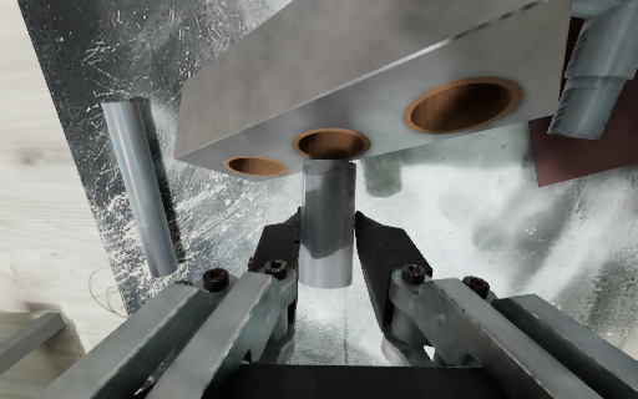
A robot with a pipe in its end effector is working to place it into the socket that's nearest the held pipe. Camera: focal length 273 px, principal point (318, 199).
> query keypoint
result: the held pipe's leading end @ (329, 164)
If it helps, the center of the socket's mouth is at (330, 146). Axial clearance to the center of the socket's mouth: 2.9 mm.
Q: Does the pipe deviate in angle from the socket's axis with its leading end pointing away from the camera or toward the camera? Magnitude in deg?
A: Toward, 10.9°

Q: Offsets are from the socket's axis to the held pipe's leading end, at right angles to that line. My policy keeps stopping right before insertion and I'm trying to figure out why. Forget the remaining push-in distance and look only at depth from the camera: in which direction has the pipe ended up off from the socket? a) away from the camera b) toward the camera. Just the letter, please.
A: a

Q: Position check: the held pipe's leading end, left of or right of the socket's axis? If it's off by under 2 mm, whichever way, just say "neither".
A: neither

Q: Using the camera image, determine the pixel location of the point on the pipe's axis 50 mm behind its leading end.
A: (325, 273)

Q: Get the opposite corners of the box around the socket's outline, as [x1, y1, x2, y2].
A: [297, 131, 364, 158]

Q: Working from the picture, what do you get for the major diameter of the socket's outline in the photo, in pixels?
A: 67 px

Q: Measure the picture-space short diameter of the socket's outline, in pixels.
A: 27 px

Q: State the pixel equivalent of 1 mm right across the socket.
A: 2.4

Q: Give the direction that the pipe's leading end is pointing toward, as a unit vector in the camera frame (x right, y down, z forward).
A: [0.04, -1.00, 0.02]

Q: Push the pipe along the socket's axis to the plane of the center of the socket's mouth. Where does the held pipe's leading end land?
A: (329, 158)

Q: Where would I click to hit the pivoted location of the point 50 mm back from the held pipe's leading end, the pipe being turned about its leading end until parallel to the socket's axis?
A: (328, 276)
